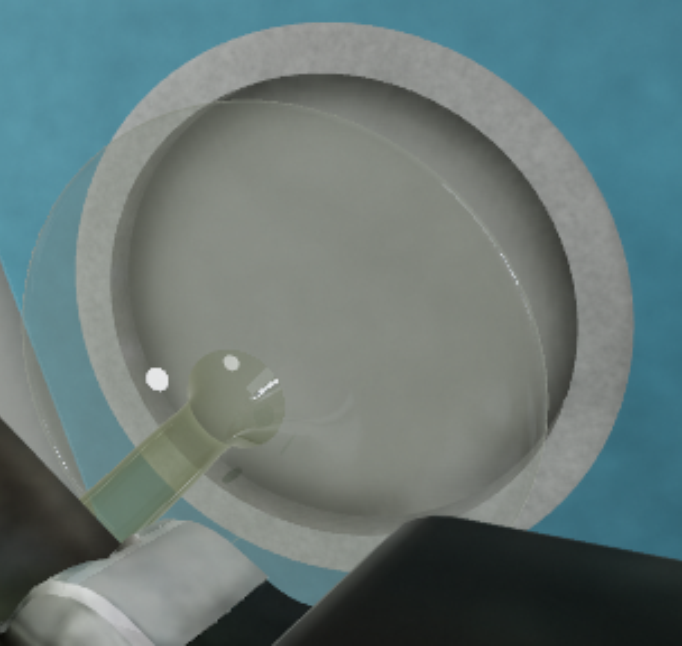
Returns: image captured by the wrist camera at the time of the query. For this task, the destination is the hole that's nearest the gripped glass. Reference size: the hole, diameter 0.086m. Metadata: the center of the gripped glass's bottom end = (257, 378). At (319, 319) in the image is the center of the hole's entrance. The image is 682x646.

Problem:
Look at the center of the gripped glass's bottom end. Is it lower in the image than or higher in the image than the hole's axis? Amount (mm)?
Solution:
1 mm higher
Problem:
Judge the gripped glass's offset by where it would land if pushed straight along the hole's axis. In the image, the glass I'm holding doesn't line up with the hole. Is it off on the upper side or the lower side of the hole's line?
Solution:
upper
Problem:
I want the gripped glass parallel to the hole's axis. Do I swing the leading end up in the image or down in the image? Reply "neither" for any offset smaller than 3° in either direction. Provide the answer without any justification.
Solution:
neither
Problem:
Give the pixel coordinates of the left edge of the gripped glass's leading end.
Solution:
(28, 333)
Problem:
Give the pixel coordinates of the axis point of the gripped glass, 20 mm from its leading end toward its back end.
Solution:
(201, 430)
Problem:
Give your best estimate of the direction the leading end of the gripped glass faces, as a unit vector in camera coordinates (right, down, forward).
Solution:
[0.45, -0.30, 0.84]
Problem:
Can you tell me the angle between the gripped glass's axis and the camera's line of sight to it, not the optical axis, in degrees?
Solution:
31
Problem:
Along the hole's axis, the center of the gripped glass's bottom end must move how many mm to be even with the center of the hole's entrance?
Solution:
32 mm
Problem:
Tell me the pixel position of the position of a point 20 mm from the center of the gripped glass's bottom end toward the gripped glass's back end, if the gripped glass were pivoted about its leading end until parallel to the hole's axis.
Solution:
(201, 431)
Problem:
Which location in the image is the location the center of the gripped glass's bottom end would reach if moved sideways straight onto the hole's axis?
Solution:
(250, 384)
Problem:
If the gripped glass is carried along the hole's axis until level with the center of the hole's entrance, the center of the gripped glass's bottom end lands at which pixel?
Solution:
(325, 314)
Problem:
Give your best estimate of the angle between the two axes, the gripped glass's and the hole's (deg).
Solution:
0
